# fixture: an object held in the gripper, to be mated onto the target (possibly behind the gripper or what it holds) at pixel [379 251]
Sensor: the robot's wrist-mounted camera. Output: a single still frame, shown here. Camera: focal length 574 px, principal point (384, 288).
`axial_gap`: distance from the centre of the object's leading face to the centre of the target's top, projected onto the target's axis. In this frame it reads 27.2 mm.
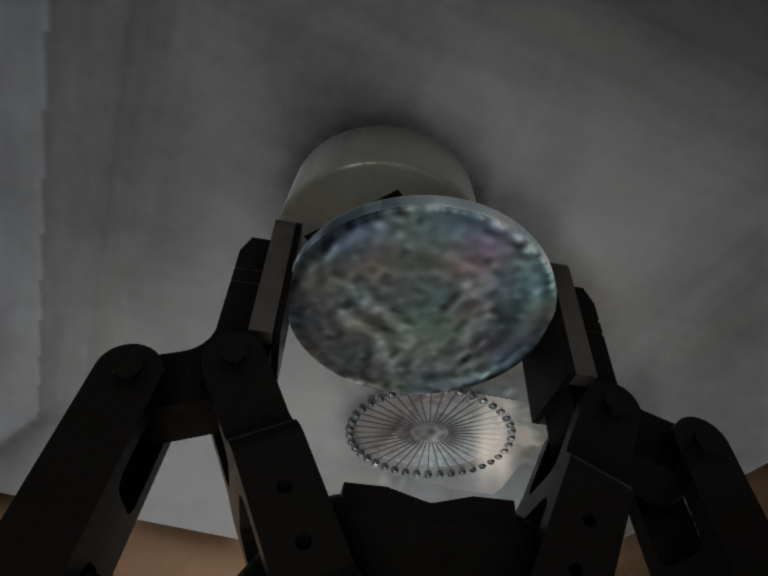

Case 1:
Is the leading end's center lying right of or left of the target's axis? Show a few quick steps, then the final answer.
Leading end at (419, 302), target at (379, 251)
Gap along the axis ≈ 27.2 mm
Pushed straight on, it lands at (418, 231)
Its miss has a component of 38.2 px right
Scale that way ≈ 3.51 px/mm
Offset = 38.2 / 3.51 = 10.9 mm
Answer: Right
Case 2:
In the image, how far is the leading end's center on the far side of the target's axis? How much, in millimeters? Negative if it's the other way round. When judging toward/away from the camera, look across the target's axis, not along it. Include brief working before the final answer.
Leading end at (419, 302), target at (379, 251)
Gap along the axis ≈ 27.2 mm
Pushed straight on, it lands at (418, 231)
Its miss has a component of 21.3 px toward the camera
Scale that way ≈ 2.68 px/mm
Offset = 21.3 / 2.68 = 7.9 mm
Answer: -7.9
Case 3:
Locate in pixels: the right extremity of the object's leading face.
(551, 304)
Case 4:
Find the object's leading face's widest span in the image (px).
266 px
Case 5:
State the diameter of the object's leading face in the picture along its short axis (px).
187 px
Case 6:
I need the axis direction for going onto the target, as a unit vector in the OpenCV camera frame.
[0.04, -0.71, 0.70]
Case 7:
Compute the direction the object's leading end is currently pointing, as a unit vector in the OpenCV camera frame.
[0.02, -0.70, 0.72]
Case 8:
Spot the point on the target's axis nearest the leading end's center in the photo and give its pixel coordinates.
(375, 322)
